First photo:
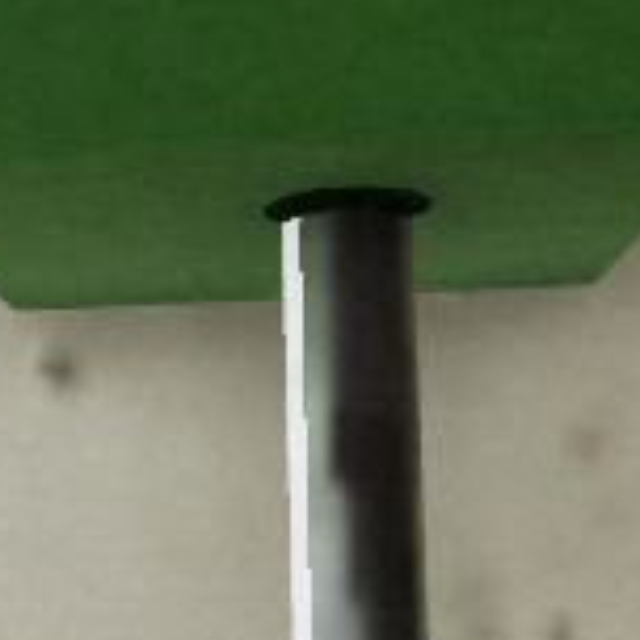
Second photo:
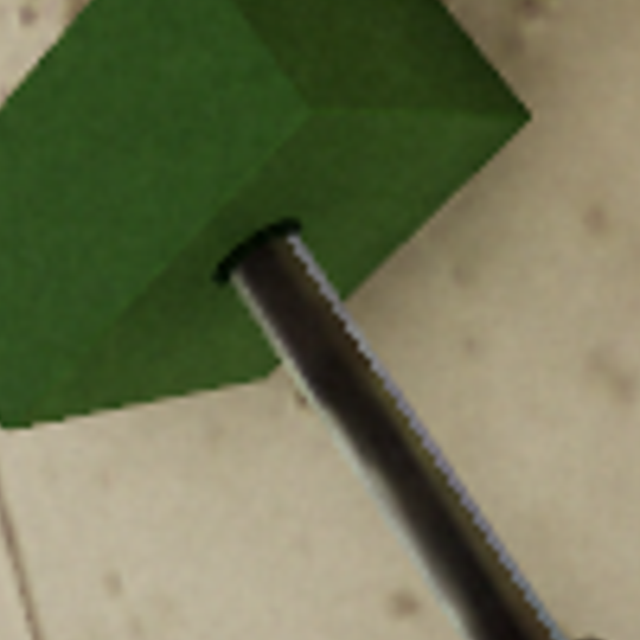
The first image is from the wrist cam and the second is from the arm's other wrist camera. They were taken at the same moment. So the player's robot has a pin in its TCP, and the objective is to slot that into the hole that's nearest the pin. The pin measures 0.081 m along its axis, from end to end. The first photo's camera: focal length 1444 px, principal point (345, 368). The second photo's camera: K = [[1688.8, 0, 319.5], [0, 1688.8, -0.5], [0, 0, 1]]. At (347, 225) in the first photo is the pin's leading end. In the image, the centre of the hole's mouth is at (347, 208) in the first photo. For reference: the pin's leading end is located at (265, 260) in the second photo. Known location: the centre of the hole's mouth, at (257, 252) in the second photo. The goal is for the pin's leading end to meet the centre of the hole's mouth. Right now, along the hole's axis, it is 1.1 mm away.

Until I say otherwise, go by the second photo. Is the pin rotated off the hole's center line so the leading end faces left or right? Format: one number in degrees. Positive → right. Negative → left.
0.7
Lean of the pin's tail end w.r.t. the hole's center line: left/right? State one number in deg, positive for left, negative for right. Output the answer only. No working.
0.7
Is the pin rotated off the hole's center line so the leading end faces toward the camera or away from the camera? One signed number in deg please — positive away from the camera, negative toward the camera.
-0.6
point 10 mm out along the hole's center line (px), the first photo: (354, 351)
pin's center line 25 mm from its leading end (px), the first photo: (359, 588)
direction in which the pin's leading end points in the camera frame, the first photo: [-0.03, -0.99, 0.13]
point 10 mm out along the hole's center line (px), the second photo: (305, 324)
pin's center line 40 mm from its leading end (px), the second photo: (470, 572)
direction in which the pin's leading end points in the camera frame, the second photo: [-0.54, -0.73, 0.42]
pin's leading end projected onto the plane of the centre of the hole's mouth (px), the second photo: (260, 252)
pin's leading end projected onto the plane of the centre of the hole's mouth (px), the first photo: (346, 210)
